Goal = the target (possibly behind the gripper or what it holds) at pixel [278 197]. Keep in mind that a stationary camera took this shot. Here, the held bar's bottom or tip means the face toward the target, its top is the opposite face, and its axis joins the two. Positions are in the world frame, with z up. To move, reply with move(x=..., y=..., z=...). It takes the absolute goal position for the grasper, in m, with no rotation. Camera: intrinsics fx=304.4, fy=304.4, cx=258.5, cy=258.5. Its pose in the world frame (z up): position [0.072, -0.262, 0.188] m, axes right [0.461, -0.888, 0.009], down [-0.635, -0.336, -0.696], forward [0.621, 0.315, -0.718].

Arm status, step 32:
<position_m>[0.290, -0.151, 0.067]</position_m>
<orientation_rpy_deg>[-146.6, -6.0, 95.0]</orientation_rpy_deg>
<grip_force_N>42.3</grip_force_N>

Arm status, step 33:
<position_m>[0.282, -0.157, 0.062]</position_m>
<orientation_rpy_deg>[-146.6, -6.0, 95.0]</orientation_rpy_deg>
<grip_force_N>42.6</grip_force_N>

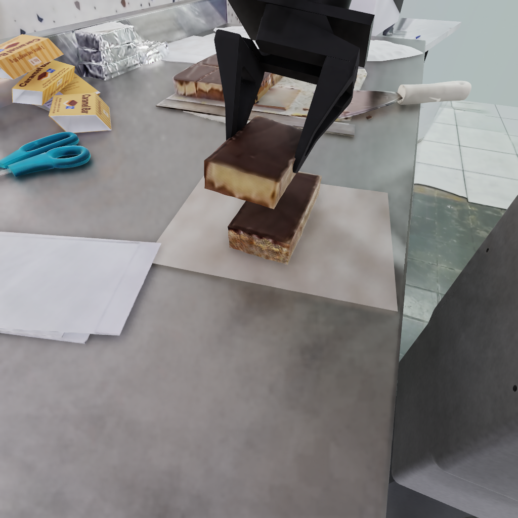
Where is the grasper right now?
[0.282, -0.157, 0.062]

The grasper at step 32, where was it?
[0.290, -0.151, 0.067]

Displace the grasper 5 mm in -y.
move(x=0.282, y=-0.162, z=0.062)
